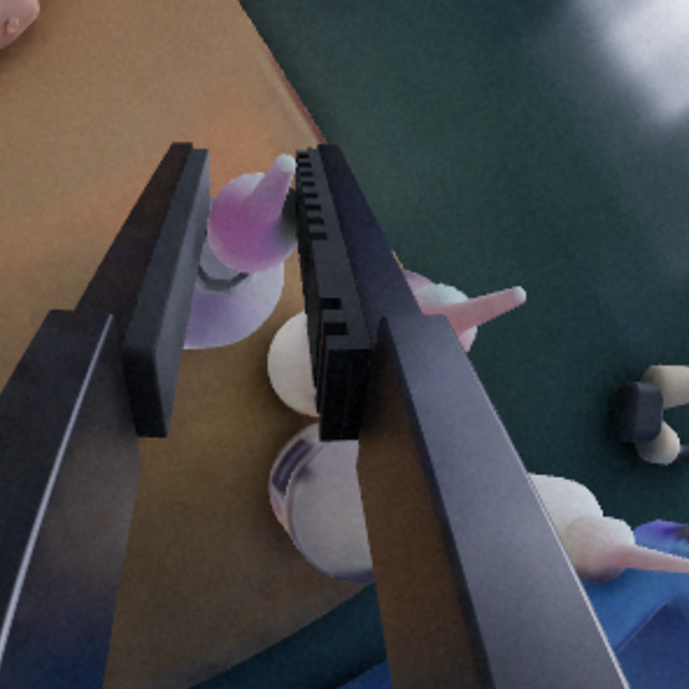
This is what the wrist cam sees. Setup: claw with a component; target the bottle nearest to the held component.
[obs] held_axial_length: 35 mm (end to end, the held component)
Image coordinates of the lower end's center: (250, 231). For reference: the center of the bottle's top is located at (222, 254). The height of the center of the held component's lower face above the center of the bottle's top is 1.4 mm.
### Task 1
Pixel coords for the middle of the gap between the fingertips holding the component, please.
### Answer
(254, 178)
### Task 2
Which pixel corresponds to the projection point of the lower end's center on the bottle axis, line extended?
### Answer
(222, 253)
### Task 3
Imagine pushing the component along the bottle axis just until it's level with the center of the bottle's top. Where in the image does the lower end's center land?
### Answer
(249, 232)
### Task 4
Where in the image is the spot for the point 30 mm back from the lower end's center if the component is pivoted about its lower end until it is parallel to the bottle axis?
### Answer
(280, 178)
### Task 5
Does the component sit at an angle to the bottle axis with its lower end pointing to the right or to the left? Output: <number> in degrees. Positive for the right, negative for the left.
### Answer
1
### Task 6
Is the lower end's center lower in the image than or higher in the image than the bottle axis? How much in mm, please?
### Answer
Higher, 5 mm
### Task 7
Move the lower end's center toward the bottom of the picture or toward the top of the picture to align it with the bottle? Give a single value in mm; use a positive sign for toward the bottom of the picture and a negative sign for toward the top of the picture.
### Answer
5
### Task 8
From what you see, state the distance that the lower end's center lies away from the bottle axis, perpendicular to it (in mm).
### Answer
7 mm
